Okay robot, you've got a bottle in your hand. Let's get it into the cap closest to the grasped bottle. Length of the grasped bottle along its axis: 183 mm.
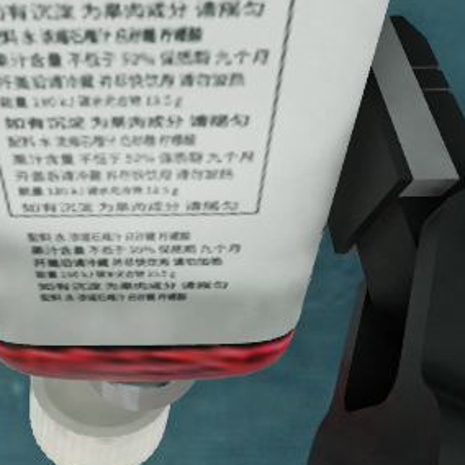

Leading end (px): (141, 349)
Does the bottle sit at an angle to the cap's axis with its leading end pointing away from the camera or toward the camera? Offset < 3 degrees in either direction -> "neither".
Away
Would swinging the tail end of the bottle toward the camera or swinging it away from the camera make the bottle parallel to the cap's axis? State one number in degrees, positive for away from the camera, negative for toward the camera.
13.3
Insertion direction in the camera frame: [-0.12, 0.92, 0.38]
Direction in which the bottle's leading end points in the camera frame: [0.02, 0.82, 0.57]
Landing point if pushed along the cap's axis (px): (137, 374)
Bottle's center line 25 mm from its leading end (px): (140, 291)
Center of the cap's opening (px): (103, 372)
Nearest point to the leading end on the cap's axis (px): (106, 346)
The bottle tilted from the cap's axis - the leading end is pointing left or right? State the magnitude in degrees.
Right, 6.8 degrees
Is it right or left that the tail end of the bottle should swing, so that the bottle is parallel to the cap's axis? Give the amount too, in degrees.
Right, 6.8 degrees
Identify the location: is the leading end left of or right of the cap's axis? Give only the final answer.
Right
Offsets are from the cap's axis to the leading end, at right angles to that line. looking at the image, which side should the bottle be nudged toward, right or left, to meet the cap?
left
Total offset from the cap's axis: 9.7 mm
